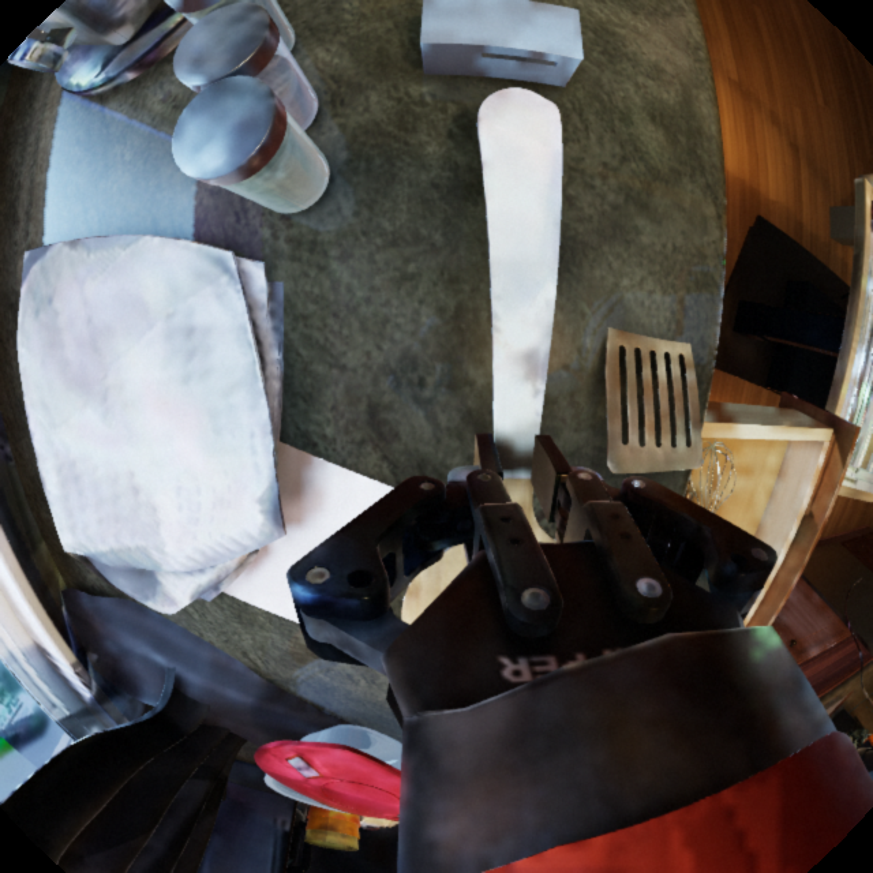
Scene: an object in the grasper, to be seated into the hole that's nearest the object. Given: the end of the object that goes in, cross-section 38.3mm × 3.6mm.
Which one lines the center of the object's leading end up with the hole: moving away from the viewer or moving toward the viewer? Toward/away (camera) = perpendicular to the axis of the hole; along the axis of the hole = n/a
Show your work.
Leading end at [518, 89], hole at [520, 58]
Gap along the axis ≈ 30.2 mm
Pushed straight in, it lands at [517, 43]
Its miss has a component of 15.5 px toward the viewer
Scale that way ≈ 0.98 px/mm
Offset = 15.5 / 0.98 = 15.8 mm
Final answer: away
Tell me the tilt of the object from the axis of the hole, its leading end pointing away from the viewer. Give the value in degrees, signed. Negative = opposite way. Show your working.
If it were straight, the object would be seen about 60° from end-on
It's seen about 52° from end-on
Its tail end leans 60 - 52 = 8° toward the viewer, so its leading end points away from the viewer
Final answer: 8
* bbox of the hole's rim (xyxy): [481, 52, 558, 66]
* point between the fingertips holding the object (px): [510, 455]
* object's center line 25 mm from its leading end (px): [520, 129]
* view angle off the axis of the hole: 56°
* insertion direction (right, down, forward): [0.03, -0.93, -0.36]
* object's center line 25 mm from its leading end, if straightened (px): [518, 132]
